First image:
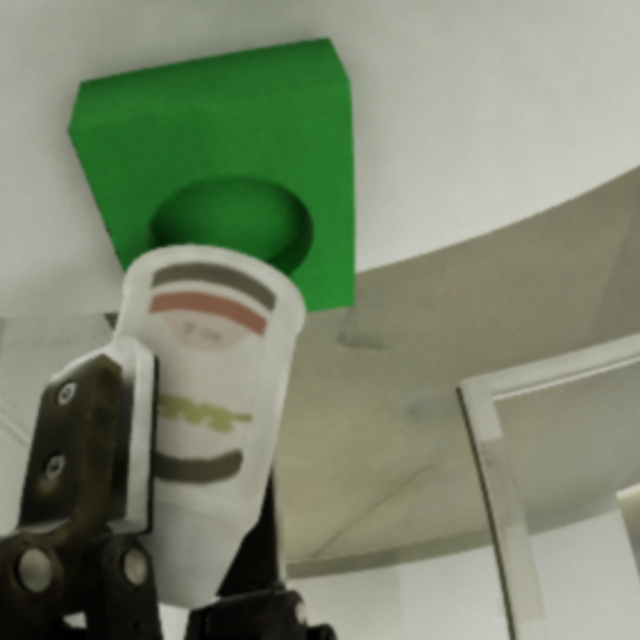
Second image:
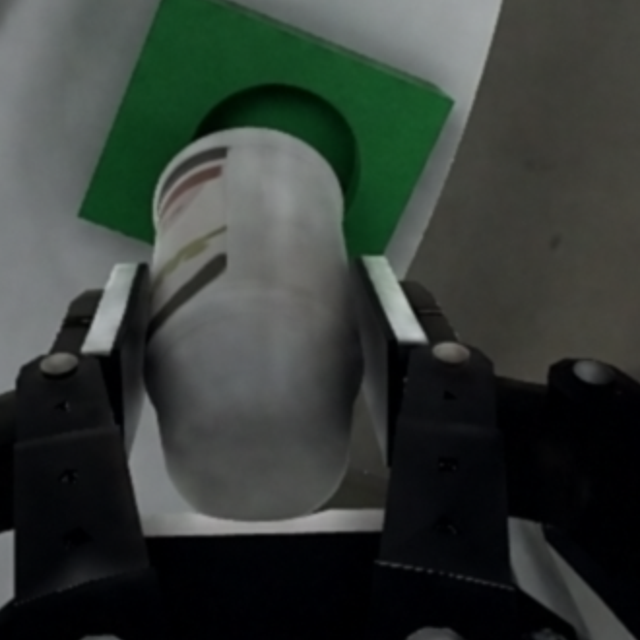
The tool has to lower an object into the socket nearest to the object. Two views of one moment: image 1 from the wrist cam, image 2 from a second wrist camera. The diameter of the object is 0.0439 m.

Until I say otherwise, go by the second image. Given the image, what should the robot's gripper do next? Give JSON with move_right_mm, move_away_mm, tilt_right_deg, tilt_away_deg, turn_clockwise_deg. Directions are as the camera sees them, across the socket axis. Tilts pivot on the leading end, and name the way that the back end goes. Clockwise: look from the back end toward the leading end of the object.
{"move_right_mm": 6.8, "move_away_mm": -1.3, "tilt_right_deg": 0, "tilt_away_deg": -16, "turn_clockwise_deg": 0}
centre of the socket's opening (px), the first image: [230, 240]
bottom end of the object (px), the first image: [214, 297]
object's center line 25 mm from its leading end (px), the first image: [192, 392]
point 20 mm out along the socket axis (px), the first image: [234, 297]
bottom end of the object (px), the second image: [248, 207]
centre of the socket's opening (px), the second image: [273, 169]
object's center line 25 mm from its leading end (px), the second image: [250, 278]
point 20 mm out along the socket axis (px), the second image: [276, 194]
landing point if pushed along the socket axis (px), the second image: [248, 175]
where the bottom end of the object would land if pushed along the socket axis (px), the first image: [211, 228]
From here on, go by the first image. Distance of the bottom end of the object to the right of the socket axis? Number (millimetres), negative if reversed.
-5
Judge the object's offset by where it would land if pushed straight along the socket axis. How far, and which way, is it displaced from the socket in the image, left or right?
5 mm left
